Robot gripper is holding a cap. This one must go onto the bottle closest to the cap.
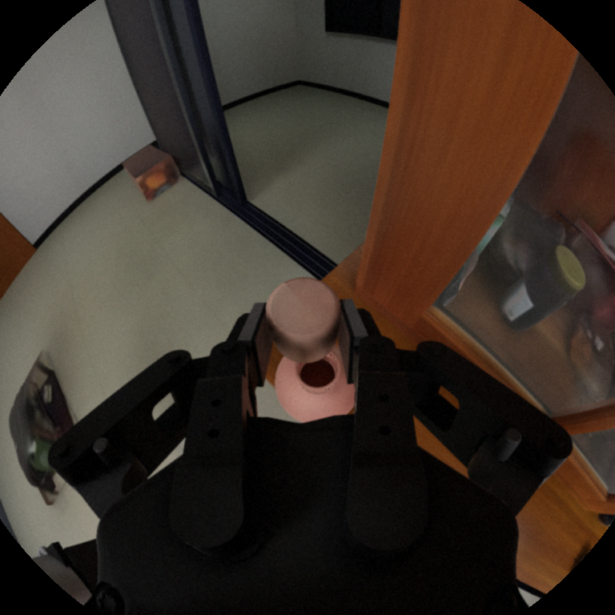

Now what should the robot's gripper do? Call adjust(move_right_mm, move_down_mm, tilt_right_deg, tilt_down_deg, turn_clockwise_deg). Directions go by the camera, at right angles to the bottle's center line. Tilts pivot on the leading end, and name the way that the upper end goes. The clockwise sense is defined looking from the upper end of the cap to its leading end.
adjust(6.1, 10.9, -1, 5, 0)
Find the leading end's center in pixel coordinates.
[305, 332]
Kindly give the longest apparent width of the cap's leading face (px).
64
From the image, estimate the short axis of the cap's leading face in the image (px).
58
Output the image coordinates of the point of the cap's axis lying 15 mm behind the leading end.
[304, 319]
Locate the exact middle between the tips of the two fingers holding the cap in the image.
[304, 324]
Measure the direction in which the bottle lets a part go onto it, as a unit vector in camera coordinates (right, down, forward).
[0.04, 0.43, 0.90]
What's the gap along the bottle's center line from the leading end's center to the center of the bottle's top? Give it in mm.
Unclear from nearly end-on: about 26 to 43 mm. A look from the side would settle it.
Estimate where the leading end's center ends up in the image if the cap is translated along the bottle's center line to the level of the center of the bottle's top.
[307, 351]
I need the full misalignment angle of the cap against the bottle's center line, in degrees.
5
